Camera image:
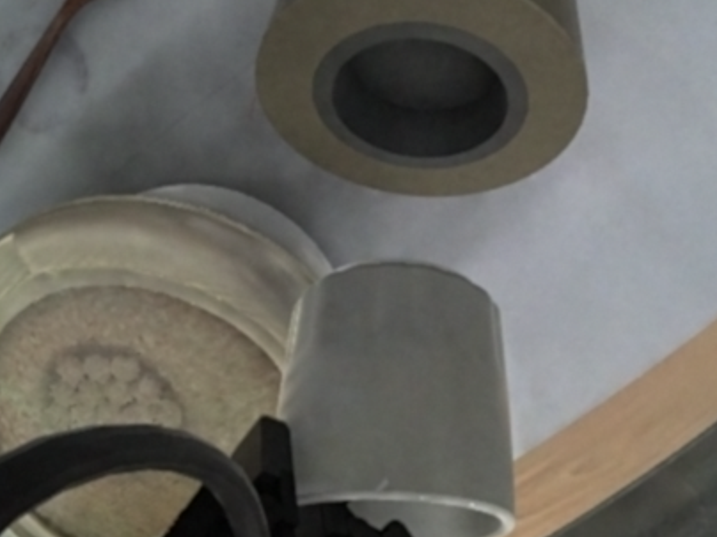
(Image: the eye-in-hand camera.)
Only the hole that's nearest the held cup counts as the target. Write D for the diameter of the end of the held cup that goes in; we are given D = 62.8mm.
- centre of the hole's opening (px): (419, 104)
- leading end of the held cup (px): (398, 311)
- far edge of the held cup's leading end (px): (394, 354)
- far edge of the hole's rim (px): (413, 157)
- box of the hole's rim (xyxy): [331, 38, 507, 157]
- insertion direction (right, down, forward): [0.08, -0.84, 0.54]
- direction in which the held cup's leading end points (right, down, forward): [0.02, -0.75, 0.66]
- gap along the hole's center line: 83.2 mm
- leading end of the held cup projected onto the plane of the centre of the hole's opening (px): (419, 105)

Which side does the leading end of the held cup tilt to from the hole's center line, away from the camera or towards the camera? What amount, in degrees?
away, 9 degrees

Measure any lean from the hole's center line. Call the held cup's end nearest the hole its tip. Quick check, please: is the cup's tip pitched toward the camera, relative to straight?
No
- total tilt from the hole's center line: 9 degrees
